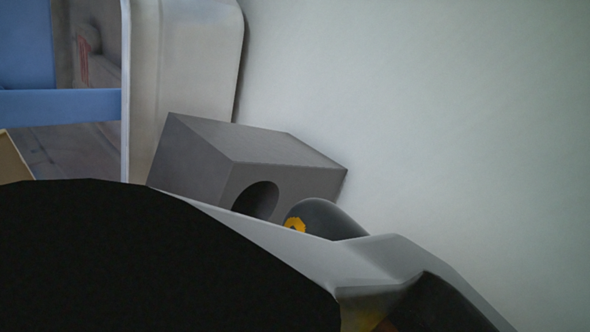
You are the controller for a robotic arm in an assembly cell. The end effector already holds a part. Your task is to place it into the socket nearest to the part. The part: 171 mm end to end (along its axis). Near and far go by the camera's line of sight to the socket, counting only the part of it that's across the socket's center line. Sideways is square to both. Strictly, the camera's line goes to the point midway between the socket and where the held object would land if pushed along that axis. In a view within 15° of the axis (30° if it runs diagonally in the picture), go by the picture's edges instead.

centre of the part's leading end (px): x=300, y=214
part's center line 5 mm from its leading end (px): x=311, y=227
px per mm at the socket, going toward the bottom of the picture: 3.4
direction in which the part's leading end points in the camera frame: [-0.52, -0.54, 0.67]
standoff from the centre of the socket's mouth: 21.0 mm
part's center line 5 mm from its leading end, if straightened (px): x=315, y=225
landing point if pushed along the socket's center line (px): x=247, y=173

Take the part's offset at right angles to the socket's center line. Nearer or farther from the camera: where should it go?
farther

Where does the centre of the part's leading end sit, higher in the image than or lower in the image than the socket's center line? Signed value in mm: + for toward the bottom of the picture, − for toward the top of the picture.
-6.3

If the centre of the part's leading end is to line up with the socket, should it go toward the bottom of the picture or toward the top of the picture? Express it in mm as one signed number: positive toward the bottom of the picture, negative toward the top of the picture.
6.3

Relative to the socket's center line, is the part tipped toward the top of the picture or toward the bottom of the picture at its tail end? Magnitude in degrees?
down, 10 deg

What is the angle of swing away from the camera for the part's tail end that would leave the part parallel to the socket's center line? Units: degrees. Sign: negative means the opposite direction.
6

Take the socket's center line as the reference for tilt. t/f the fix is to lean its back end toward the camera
false
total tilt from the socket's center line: 12 deg
